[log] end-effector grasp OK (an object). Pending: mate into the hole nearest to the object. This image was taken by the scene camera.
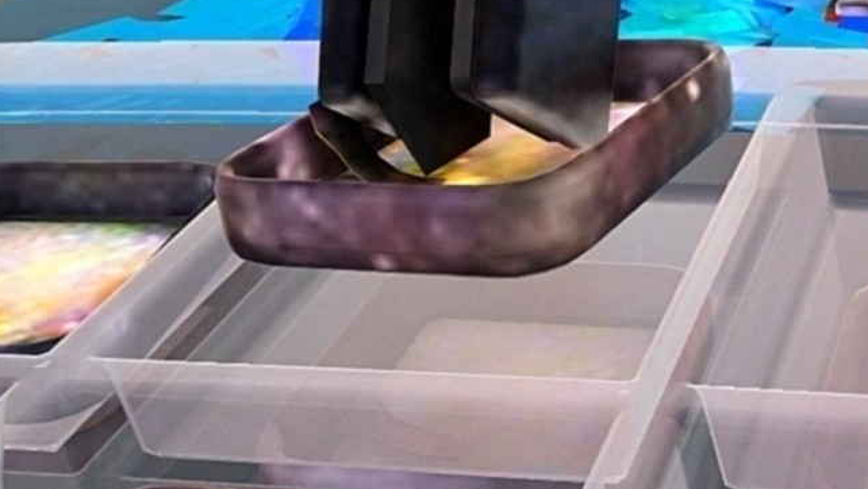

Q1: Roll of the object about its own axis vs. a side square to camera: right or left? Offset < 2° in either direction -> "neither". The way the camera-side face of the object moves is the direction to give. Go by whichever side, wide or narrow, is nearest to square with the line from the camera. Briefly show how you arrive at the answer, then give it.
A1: Across its lower end, its midline runs from (340, 182) to (668, 193)
Square to the camera, that would run from (304, 222) to (683, 154)
So it's rolled about 34° left
Answer: left
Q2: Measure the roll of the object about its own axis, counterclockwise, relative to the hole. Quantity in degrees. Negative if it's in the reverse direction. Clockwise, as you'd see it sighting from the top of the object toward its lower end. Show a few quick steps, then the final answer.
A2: Across its lower end, its midline runs from (340, 182) to (668, 193)
Matched to the hole, that would run from (321, 196) to (680, 179)
So it's rolled about 11° clockwise
Answer: -11
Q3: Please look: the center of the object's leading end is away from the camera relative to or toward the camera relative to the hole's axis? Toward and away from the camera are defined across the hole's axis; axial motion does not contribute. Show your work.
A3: Lower end at (496, 187), hole at (478, 208)
Gap along the axis ≈ 3.0 mm
Pushed straight in, it lands at (499, 214)
Its miss has a component of 9.0 px toward the camera
Scale that way ≈ 4.01 px/mm
Offset = 9.0 / 4.01 = 2.2 mm
Answer: toward
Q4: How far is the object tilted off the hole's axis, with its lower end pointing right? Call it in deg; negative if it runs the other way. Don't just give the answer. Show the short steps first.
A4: Lower end at (496, 187)
10 mm back along its center line: (480, 95)
If it were straight, that would be at (487, 96)
The difference has a component of 6.5 px left
At about 10.04 px/mm, that's 6.5 / 10.04 = 0.6 mm
Its top leans asin(0.6 / 10) = 3° that way, so its lower end points right
Answer: 3
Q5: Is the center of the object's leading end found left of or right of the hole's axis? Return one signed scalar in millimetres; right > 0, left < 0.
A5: 2.1
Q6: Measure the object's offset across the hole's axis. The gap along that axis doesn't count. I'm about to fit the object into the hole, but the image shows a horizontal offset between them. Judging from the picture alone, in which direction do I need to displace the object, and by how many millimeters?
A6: Left, 2.1 mm.
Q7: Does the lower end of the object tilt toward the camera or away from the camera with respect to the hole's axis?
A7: toward
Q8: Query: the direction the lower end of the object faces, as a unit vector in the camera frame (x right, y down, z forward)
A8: [0.13, 0.96, 0.25]
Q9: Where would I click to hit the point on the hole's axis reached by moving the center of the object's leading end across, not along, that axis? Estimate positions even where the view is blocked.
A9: (475, 181)
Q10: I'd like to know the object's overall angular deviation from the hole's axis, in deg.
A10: 6°
